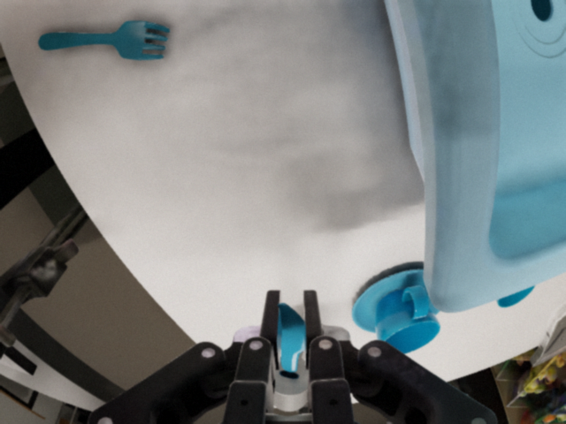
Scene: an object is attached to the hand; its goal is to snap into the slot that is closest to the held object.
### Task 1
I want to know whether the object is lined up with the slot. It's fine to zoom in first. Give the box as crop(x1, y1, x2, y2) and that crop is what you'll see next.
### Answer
crop(220, 320, 320, 420)
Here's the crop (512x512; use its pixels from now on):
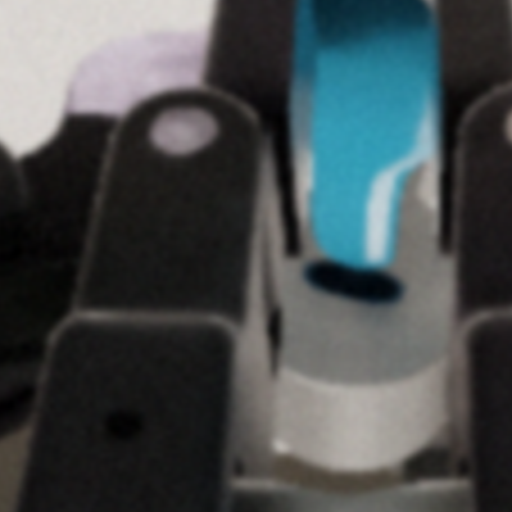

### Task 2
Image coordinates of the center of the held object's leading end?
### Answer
(354, 261)

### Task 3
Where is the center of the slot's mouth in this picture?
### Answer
(353, 281)

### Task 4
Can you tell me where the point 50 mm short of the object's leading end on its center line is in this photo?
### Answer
(359, 145)

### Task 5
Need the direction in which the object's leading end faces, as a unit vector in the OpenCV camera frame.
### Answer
[0.01, 0.75, 0.67]

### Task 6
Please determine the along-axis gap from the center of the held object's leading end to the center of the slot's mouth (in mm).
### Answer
3.7 mm

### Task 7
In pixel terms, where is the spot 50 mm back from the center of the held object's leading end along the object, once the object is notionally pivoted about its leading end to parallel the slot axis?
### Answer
(354, 100)

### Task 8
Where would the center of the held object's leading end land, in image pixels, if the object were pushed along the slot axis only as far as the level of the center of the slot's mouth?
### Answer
(354, 271)

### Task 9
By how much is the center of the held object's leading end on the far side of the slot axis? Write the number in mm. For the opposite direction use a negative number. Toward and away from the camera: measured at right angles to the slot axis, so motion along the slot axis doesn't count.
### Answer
1.8

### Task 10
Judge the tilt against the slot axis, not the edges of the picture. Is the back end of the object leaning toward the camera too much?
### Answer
Yes

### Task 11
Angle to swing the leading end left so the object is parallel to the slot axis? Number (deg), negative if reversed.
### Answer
-1
